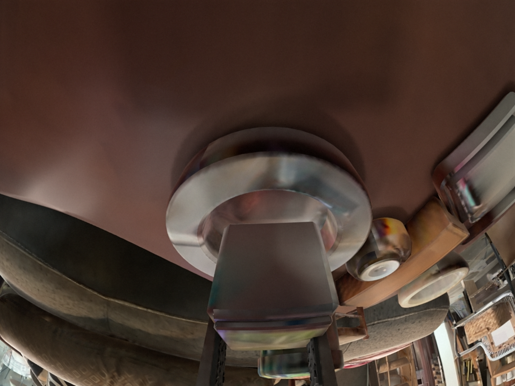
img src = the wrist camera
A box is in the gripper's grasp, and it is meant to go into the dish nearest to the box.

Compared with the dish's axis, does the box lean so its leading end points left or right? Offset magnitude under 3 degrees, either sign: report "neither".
neither

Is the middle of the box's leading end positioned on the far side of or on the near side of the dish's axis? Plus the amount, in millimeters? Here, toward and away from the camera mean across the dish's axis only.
8.1 mm to the near side

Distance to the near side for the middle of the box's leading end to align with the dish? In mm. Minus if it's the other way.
-8.1

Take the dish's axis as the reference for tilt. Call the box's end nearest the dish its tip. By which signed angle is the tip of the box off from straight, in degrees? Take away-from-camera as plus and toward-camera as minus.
+2°

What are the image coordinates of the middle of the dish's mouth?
x=270, y=244

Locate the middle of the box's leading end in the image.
x=270, y=251

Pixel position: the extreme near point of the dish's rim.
x=268, y=189

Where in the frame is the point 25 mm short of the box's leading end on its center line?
x=272, y=283

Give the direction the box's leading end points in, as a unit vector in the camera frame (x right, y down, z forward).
[-0.01, -0.64, 0.77]

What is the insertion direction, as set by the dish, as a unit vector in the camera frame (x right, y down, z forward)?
[0.01, -0.66, 0.75]

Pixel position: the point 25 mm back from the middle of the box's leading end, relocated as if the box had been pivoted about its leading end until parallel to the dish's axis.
x=271, y=284

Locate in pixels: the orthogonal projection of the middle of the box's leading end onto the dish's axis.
x=270, y=257

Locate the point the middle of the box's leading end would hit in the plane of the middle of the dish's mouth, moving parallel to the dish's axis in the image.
x=269, y=238

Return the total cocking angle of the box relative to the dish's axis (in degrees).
2
